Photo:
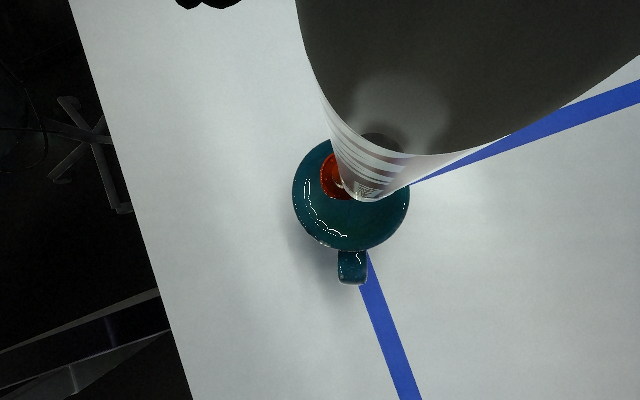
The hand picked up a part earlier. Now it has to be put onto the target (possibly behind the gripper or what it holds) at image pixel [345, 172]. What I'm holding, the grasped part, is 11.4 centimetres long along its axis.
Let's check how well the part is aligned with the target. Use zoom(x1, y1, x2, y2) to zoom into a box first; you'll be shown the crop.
zoom(310, 130, 420, 240)
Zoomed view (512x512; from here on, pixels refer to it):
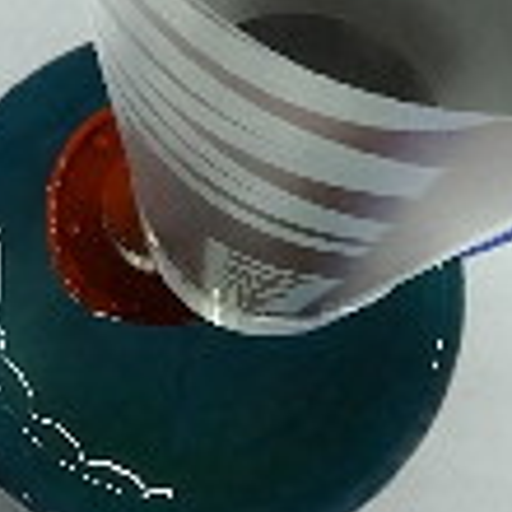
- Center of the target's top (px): [164, 197]
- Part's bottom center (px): [270, 208]
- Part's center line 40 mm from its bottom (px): [345, 41]
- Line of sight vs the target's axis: 8 deg
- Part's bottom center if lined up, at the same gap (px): [164, 193]
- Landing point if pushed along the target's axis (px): [268, 212]

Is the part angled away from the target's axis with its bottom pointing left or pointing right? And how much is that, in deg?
Right, 1 deg

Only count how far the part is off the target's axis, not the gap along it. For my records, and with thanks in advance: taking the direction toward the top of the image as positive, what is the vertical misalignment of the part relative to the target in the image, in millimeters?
-1.2 mm

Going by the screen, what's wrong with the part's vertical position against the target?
It's low

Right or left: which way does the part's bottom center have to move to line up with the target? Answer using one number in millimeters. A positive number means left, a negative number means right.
7.4

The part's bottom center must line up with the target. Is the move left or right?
Left

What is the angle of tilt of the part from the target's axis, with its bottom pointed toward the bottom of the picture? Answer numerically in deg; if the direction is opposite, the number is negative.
1
